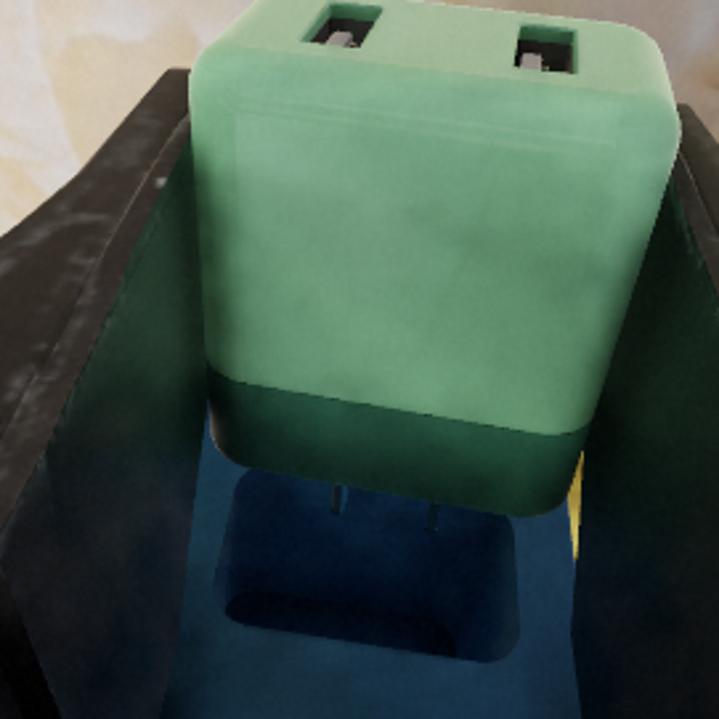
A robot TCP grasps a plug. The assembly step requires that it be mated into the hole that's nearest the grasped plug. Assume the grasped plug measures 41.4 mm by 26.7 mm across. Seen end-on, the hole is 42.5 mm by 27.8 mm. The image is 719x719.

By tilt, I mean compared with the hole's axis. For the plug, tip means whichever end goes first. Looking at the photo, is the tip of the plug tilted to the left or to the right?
To the right.
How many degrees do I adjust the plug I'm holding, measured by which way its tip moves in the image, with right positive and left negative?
-7°
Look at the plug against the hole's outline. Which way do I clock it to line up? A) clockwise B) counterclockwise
B
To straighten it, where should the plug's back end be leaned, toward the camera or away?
It should be leaned toward the camera.
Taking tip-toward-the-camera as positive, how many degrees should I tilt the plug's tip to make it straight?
-5 degrees
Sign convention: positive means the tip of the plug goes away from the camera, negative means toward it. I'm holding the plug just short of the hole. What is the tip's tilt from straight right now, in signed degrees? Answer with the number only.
-5
